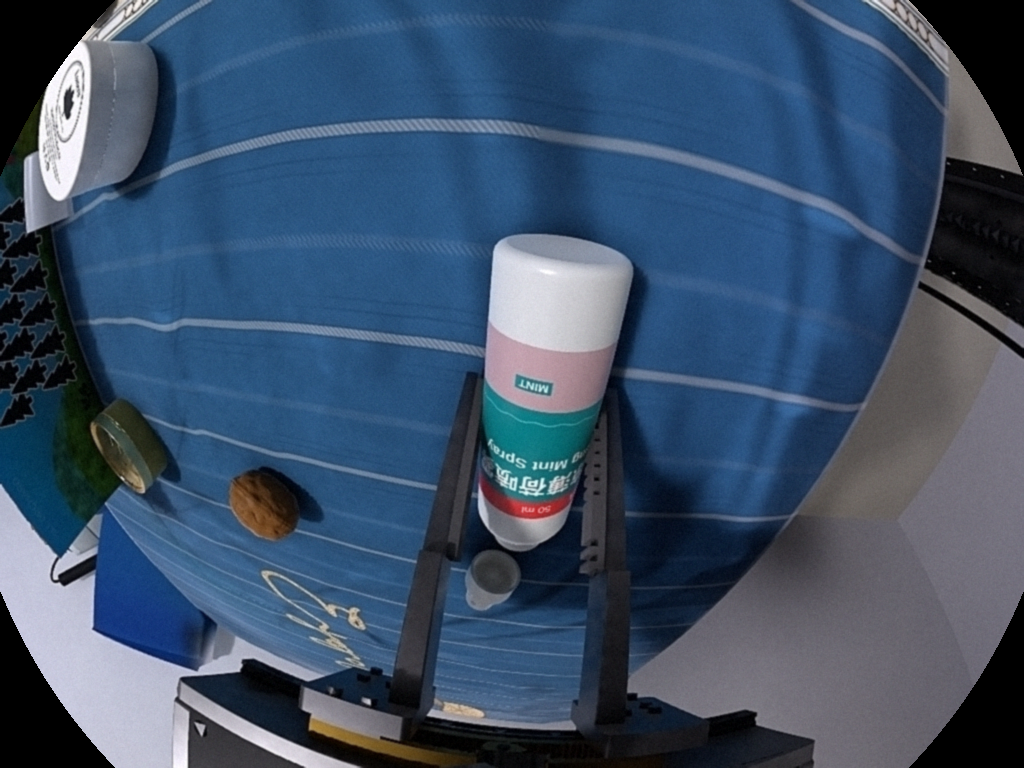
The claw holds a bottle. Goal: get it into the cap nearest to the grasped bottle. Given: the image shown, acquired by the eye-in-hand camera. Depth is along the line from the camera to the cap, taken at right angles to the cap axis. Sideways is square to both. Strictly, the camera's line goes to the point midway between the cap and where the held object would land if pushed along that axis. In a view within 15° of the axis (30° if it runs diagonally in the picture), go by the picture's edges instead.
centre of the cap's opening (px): (495,571)
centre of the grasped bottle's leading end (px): (518,530)
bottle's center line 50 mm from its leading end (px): (534,441)
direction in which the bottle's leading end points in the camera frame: [-0.09, 0.83, 0.55]
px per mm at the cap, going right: 2.1
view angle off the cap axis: 31°
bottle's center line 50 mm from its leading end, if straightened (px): (565,445)
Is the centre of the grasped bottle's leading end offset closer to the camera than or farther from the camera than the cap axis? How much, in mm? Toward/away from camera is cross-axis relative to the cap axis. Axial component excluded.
farther, 1.5 mm
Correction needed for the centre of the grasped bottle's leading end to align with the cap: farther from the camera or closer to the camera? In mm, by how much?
closer, 1.5 mm
